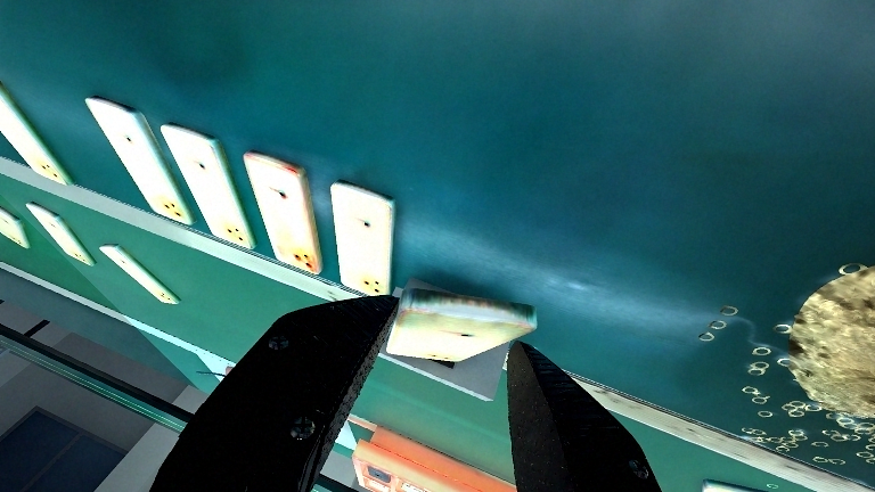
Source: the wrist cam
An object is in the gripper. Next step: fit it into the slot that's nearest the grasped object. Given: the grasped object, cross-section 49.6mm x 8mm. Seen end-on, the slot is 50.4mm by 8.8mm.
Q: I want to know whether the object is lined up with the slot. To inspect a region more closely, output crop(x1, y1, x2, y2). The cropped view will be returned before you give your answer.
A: crop(340, 260, 490, 410)
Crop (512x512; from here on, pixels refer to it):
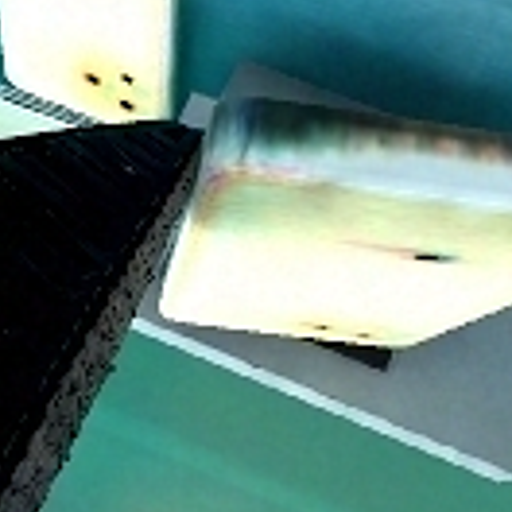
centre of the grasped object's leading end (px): (286,314)
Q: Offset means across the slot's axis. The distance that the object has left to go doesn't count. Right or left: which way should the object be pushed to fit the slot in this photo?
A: It should be pushed to the left.
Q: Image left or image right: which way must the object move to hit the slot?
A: Image left
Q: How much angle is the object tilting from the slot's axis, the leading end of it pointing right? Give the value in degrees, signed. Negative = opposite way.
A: -8
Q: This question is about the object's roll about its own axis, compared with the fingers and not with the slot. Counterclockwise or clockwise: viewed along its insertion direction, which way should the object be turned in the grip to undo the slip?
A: It should be turned clockwise in the grip.
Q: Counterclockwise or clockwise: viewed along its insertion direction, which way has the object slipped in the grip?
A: It has slipped counterclockwise in the grip.
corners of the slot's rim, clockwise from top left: (174,237), (404,331), (389,374), (156,278)
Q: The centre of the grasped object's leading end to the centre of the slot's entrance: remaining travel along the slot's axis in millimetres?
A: Hard to tell from nearly end-on: about 0 to 17 mm. A side view would settle it.
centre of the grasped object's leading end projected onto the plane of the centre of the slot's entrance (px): (286,318)
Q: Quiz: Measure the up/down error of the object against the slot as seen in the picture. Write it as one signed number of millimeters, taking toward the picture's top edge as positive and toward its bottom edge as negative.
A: -2.6 mm
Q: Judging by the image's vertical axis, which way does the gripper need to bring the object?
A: Up
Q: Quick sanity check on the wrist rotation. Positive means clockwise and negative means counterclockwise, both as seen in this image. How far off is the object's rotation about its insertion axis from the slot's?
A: -16°
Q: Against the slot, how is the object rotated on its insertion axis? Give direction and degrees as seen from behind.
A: Anticlockwise 16°
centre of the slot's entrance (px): (280,304)
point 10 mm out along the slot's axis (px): (279,296)
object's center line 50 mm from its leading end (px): (331,275)
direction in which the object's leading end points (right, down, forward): [-0.18, 0.41, 0.90]
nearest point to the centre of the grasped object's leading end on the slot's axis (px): (279,300)
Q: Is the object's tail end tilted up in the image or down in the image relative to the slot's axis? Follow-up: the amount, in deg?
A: down, 1 degree
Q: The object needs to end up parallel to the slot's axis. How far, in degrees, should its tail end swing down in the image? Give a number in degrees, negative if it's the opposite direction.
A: -1
